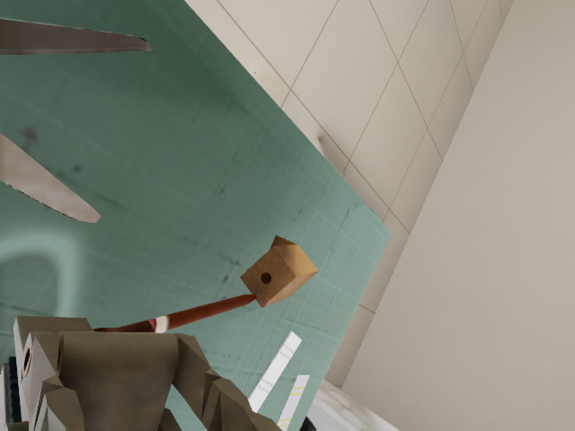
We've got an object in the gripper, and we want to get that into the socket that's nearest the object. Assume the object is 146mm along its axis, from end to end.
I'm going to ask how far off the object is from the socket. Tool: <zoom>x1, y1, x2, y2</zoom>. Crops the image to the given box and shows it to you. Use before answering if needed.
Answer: <zoom>210, 240, 310, 340</zoom>
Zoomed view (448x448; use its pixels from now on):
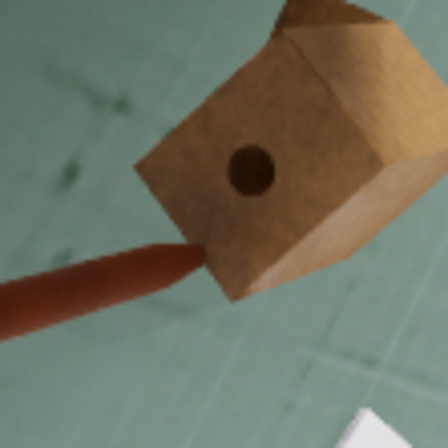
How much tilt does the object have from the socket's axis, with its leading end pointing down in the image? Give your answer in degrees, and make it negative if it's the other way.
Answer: 0
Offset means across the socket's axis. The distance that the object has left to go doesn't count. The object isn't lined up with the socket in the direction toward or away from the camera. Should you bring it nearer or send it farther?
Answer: Nearer
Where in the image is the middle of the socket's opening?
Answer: [251, 171]
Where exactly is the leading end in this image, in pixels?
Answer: [196, 255]
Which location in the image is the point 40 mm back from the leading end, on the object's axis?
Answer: [54, 299]
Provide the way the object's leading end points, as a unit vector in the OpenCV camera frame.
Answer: [0.36, 0.05, 0.93]
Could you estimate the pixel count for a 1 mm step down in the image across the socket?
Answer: 6.8
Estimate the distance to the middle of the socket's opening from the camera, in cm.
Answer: 26.7 cm
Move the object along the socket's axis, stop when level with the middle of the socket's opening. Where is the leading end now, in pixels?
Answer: [214, 249]
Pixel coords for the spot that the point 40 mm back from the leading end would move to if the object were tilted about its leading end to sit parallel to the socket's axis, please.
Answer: [51, 299]
